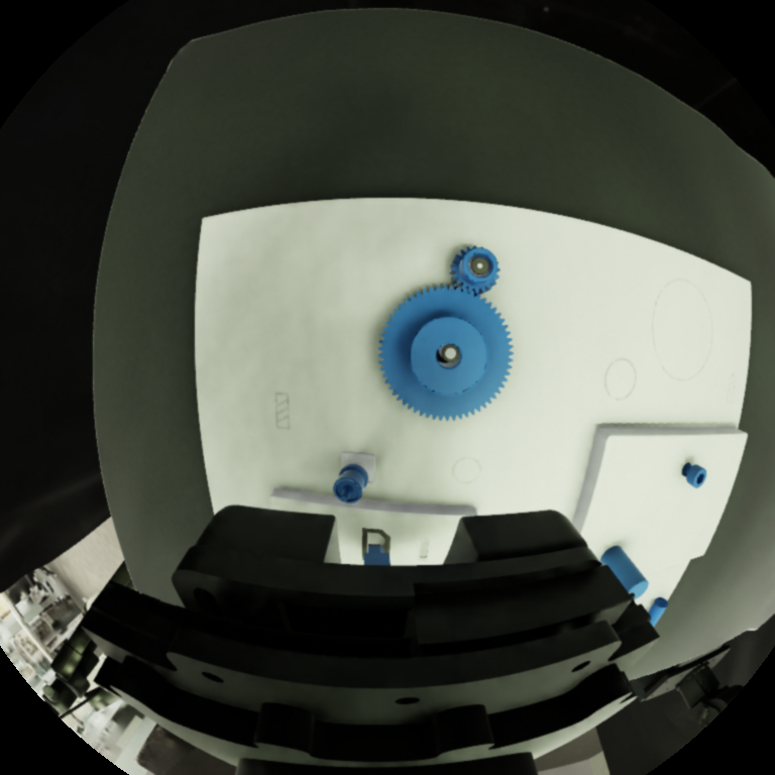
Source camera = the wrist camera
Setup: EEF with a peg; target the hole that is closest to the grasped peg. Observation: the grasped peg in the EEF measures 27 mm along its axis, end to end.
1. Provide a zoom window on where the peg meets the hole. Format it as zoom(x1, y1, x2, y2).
zoom(320, 480, 430, 590)
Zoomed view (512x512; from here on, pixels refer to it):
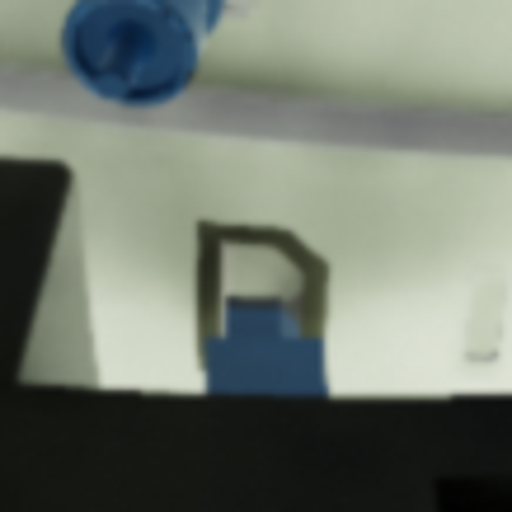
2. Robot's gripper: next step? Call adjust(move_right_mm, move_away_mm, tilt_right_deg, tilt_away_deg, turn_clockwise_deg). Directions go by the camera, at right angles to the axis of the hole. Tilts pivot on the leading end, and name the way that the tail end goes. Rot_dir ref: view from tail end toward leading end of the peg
adjust(-1.1, 3.4, -8, 3, 0)
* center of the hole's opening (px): (261, 305)
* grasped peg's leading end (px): (260, 353)
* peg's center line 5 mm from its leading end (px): (261, 380)
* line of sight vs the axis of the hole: 39.2 degrees
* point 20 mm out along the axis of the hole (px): (237, 412)
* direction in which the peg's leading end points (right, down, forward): [-0.04, -0.15, 0.99]
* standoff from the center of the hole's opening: 13.0 mm
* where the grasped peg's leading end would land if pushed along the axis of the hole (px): (274, 286)
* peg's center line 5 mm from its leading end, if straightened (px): (254, 381)
